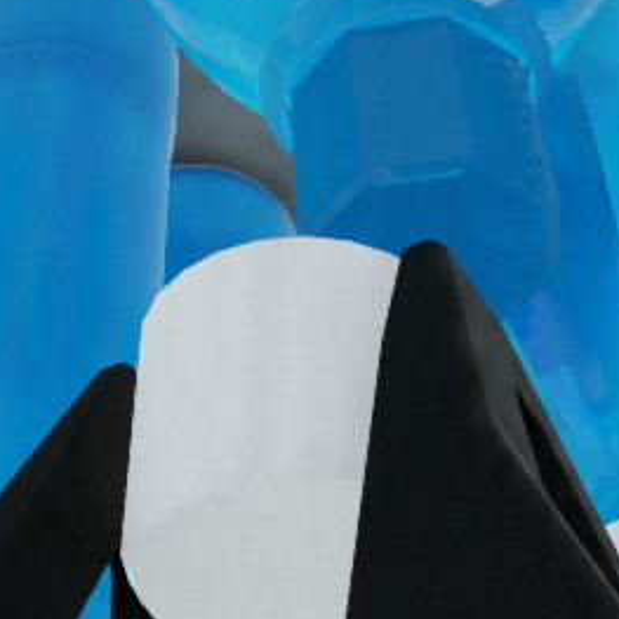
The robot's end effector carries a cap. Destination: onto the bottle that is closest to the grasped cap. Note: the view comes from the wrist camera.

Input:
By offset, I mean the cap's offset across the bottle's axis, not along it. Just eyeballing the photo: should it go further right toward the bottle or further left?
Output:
It should go further right.

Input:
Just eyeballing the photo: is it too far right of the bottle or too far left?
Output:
It's too far left.

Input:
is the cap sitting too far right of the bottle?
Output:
no

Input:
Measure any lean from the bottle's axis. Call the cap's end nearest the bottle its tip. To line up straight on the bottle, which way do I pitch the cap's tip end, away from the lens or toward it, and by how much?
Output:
Toward the lens, 2°

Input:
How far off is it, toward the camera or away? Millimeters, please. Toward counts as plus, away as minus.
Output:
-7 mm

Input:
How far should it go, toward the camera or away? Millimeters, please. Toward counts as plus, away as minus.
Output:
+7 mm

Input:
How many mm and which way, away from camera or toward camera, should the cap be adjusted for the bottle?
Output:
7 mm toward the camera.
